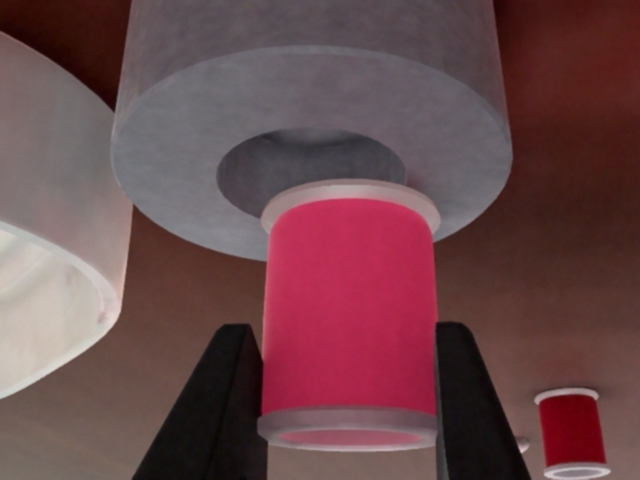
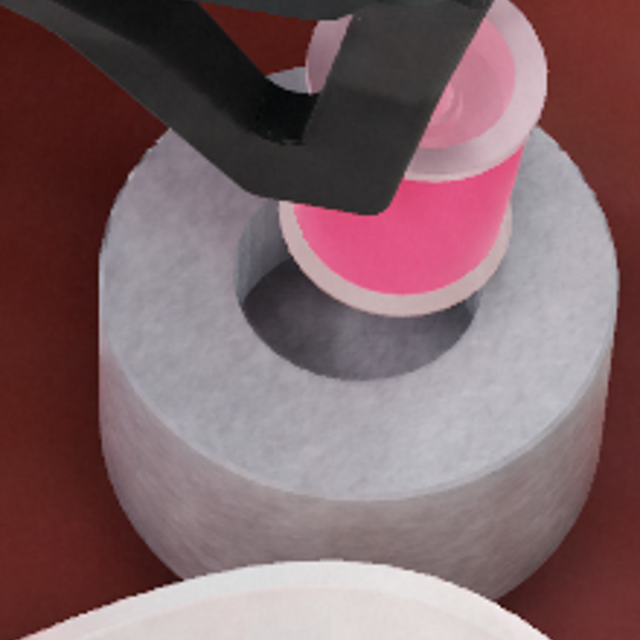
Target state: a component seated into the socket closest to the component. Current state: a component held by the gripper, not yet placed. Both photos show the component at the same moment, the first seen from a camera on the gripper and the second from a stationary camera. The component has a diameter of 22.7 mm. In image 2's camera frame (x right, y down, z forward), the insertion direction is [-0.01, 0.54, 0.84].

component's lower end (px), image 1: (350, 217)
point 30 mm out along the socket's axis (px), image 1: (310, 414)

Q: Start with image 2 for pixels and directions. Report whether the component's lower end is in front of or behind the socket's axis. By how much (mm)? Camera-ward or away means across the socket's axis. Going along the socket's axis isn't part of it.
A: behind, 4.1 mm

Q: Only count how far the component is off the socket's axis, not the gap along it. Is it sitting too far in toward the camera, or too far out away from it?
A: Too far out away from it
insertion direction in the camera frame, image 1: [0.00, -0.89, 0.45]

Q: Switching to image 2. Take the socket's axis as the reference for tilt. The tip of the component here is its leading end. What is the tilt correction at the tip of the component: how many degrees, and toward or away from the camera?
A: 2.7° toward the camera

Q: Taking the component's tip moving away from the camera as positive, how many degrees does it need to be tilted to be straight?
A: -2.7°
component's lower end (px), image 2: (394, 216)
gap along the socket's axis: 4.3 mm
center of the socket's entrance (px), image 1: (311, 182)
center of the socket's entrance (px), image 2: (358, 273)
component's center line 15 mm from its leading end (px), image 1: (350, 331)
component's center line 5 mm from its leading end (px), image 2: (400, 190)
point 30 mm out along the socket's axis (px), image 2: (368, 101)

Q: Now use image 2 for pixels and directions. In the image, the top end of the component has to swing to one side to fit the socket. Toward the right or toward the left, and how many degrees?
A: Toward the left, 4.6°

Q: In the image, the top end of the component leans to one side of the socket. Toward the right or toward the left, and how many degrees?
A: Toward the right, 4.6°
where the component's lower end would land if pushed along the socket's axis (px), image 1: (349, 188)
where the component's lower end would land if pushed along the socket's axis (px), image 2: (392, 240)
